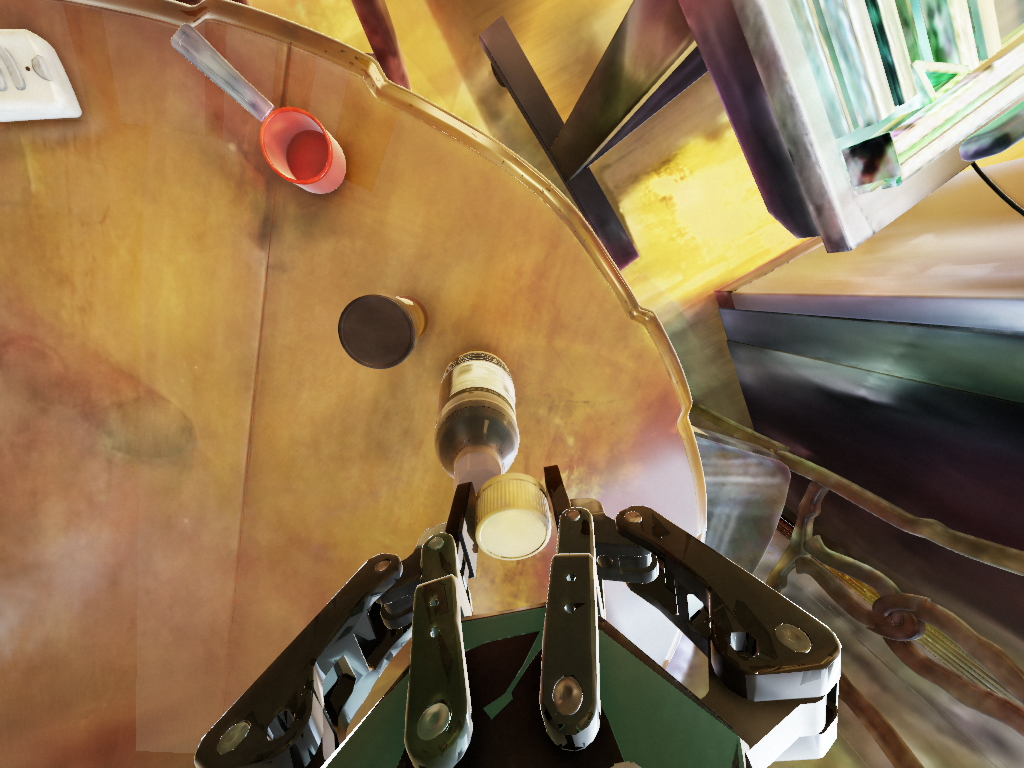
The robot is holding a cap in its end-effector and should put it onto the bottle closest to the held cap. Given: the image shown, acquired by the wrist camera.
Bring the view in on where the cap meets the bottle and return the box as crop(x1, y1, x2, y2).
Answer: crop(430, 390, 590, 550)
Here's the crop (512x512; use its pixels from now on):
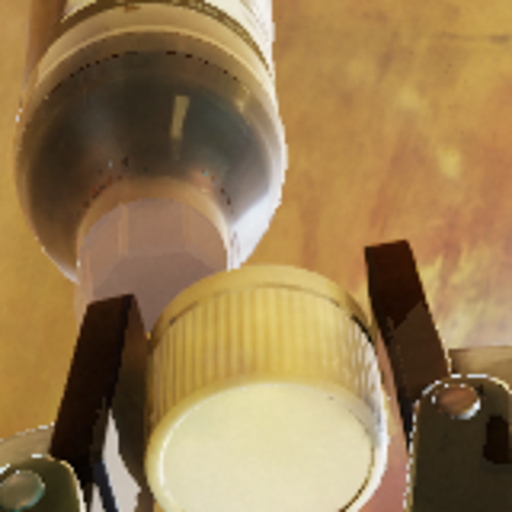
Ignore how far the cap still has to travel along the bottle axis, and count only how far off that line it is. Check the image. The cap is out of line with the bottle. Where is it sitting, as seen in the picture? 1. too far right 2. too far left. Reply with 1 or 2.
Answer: 1
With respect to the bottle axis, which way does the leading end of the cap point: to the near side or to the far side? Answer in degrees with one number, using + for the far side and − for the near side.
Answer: -10
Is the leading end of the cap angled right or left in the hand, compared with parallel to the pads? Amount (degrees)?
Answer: 0 degrees
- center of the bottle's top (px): [162, 322]
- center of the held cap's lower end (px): [260, 354]
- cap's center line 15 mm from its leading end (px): [266, 437]
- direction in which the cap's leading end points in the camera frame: [-0.06, -0.44, 0.90]
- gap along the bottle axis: 10 mm
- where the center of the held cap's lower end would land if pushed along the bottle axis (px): [253, 315]
